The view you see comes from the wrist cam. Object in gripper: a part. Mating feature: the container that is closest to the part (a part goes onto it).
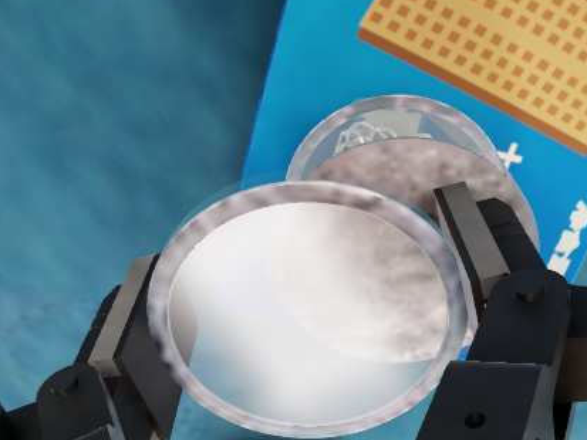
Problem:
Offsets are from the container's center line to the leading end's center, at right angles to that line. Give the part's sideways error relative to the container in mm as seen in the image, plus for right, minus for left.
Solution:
-19.7 mm
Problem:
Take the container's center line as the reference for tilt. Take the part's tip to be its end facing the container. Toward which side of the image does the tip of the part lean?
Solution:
Left
